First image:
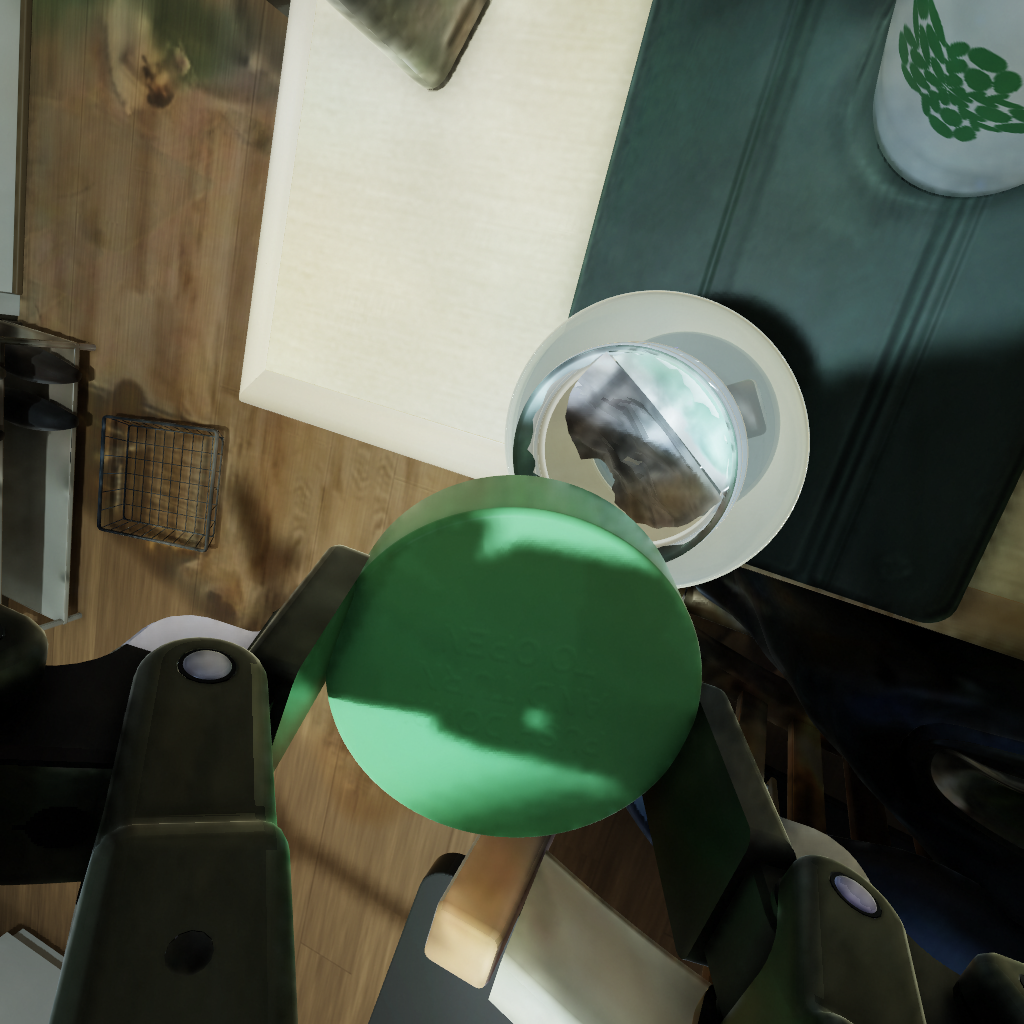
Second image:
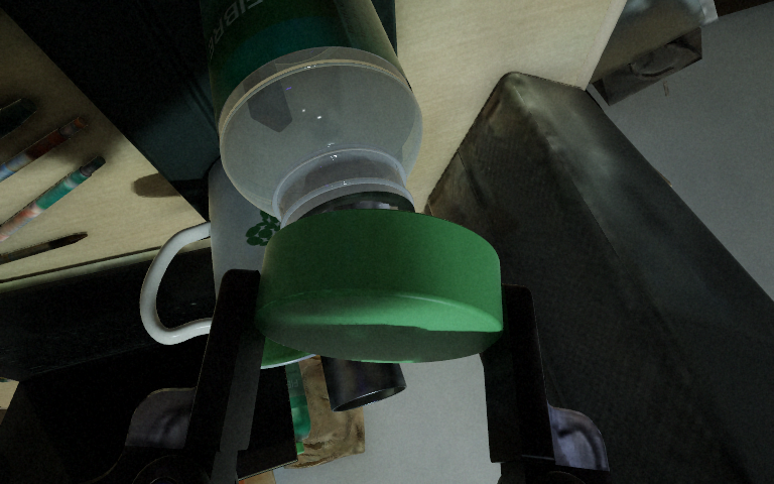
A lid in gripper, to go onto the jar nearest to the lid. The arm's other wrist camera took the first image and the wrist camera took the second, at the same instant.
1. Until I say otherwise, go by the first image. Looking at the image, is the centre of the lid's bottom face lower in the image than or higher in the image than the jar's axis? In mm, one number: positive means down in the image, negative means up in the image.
+29.6

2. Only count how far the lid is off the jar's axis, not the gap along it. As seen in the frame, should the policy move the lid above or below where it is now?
Above

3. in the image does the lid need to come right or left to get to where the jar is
right

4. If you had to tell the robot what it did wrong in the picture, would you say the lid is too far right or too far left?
I'd say it's too far left.

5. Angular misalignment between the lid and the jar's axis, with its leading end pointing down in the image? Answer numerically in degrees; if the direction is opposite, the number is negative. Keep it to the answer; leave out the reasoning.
-7

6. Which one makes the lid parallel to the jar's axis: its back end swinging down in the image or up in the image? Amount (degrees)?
7 deg up

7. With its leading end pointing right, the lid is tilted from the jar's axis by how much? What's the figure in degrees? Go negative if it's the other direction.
-18

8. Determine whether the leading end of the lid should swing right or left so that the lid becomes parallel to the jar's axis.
right
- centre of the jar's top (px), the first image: (618,460)
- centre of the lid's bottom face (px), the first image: (514,633)
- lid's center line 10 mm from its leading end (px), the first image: (513,662)
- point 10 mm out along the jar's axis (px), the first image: (609,465)
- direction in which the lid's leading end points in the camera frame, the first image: [0.02, -0.30, 0.95]
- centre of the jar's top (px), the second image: (352,234)
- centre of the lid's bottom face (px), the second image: (382,269)
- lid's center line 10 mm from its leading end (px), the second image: (380,305)
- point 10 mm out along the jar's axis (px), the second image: (360,257)
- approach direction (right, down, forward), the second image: [-0.29, -0.85, 0.44]
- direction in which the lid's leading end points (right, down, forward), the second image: [0.05, -0.88, 0.47]
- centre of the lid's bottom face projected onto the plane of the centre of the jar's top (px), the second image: (353,180)
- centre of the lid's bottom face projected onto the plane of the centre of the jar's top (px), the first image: (558,587)

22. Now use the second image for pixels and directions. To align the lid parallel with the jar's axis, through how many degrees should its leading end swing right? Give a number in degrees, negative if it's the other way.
-20

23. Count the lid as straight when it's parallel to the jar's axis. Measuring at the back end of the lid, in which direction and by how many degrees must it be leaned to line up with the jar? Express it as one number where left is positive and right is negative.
-20°
